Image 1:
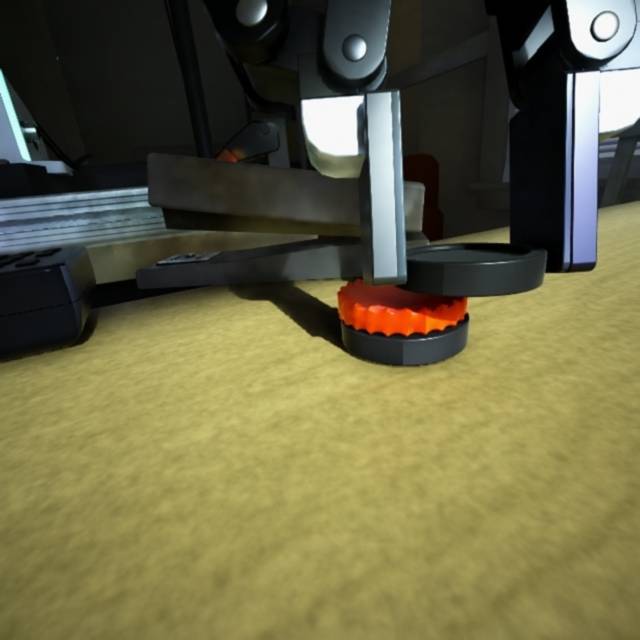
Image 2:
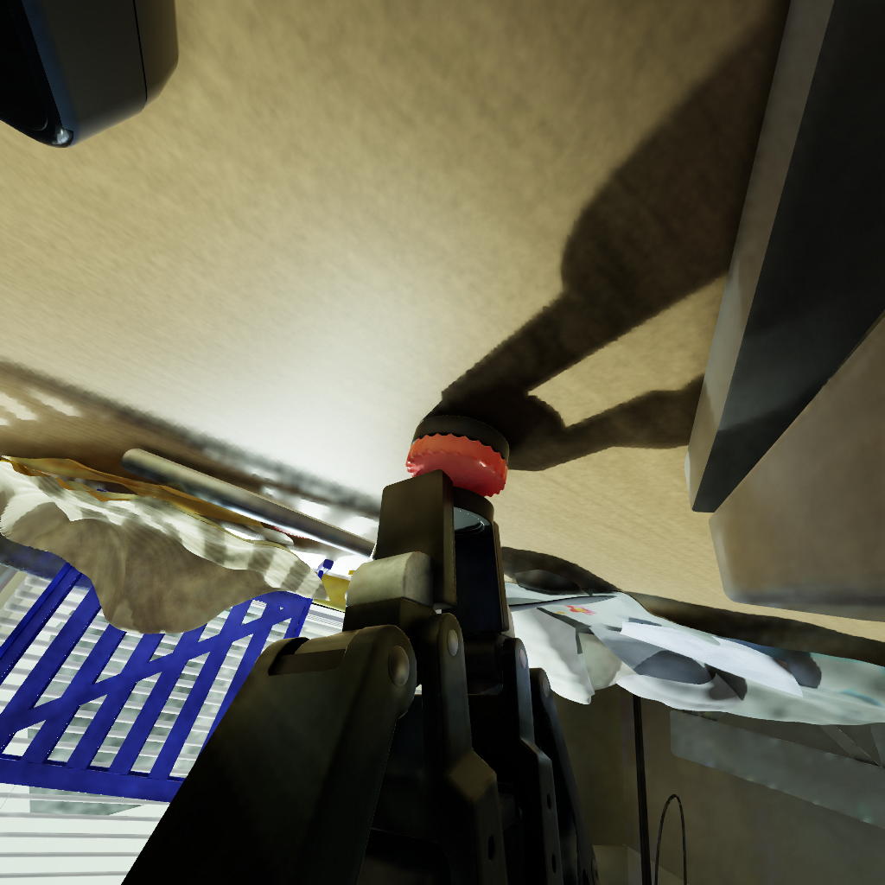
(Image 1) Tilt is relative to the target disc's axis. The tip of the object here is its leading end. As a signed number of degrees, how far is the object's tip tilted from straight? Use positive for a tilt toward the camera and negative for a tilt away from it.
+4.1°

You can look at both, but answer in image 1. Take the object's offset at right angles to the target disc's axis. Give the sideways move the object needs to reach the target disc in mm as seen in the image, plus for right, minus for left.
-14.0 mm

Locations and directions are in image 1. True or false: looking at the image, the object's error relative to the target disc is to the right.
True

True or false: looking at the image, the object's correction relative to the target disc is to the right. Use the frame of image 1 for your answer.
False

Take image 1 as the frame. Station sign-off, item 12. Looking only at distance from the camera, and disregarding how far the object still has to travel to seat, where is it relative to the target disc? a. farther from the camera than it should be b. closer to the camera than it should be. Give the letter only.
b

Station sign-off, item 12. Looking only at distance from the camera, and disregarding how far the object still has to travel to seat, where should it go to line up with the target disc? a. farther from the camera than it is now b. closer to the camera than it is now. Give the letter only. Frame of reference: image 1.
a

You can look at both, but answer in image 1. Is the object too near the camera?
Yes
